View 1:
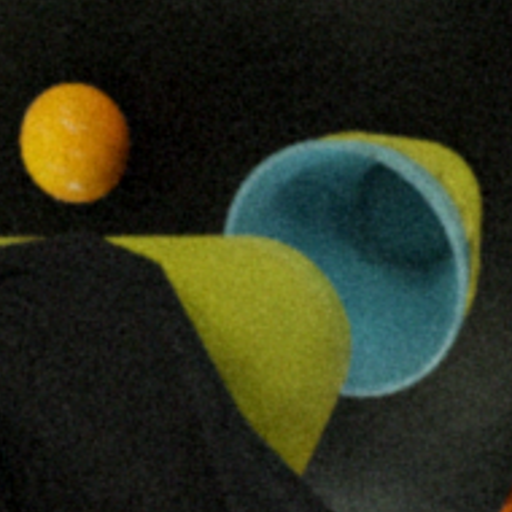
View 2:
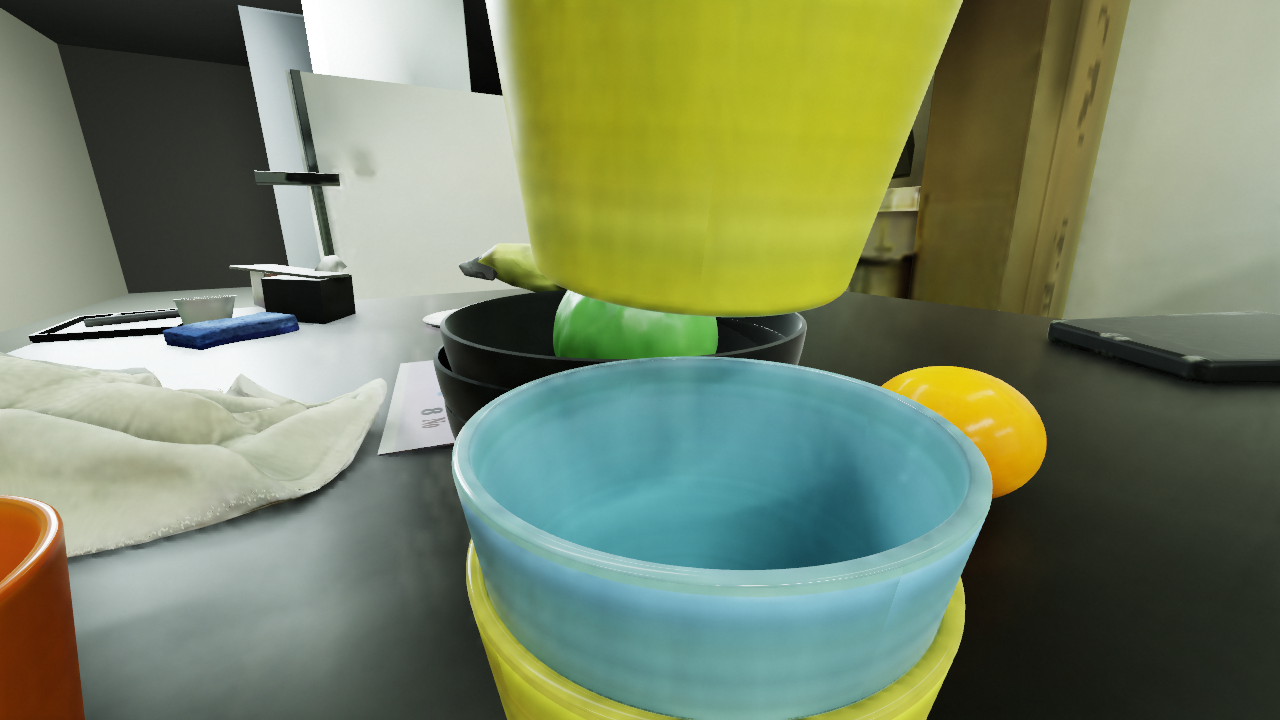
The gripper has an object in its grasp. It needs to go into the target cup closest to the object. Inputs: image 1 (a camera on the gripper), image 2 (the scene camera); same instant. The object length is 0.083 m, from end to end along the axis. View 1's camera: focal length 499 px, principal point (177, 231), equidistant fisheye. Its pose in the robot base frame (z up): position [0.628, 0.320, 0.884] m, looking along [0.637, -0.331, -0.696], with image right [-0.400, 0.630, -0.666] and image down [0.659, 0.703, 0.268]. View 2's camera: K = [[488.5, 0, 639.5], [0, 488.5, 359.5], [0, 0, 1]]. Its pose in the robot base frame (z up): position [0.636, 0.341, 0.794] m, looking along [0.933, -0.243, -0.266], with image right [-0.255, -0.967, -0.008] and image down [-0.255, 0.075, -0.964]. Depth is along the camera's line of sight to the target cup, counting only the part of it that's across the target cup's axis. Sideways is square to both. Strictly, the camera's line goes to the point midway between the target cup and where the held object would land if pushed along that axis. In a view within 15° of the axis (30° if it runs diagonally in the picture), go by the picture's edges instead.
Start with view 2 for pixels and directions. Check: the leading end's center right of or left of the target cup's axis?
Left

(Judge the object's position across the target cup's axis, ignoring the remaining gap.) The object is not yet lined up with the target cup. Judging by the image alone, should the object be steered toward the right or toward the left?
Toward the right

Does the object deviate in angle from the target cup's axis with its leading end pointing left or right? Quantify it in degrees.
Left, 4.6°

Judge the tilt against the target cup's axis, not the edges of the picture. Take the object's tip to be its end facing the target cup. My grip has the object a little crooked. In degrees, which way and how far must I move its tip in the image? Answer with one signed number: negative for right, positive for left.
-4.6°

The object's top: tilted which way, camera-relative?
Toward the camera.

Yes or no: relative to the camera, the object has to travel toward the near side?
Yes

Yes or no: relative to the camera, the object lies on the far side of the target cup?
Yes
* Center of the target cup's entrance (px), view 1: (332, 278)
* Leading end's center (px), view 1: (256, 335)
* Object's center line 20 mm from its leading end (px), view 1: (215, 361)
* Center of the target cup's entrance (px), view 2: (703, 418)
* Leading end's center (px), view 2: (687, 269)
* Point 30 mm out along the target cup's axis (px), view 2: (708, 229)
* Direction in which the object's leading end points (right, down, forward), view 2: [-0.05, 0.91, 0.41]
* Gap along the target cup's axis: 22.8 mm
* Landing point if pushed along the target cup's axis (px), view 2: (685, 388)
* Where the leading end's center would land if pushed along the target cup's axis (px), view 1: (297, 303)
